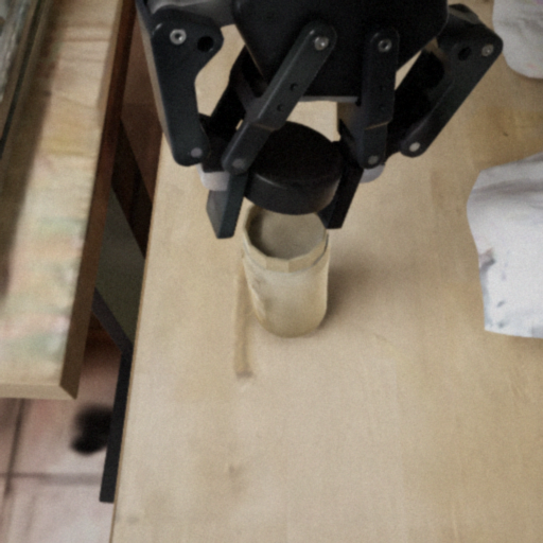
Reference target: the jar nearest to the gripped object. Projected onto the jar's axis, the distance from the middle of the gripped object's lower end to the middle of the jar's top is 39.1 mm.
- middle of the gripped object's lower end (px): (282, 179)
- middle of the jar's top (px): (285, 224)
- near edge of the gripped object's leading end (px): (287, 215)
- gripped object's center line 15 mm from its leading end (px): (289, 151)
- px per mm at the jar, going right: 2.0
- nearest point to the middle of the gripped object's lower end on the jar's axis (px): (283, 179)
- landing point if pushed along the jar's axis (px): (283, 224)
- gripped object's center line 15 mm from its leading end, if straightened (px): (281, 158)

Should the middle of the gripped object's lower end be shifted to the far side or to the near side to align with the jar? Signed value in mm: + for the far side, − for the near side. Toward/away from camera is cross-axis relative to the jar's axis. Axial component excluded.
-0.4

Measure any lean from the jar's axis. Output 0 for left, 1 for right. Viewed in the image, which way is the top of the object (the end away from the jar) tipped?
1

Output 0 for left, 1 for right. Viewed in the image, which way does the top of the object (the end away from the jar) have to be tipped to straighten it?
0

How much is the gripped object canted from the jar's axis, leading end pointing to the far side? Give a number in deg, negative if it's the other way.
-18

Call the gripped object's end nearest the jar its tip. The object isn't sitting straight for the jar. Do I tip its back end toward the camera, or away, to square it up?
Toward
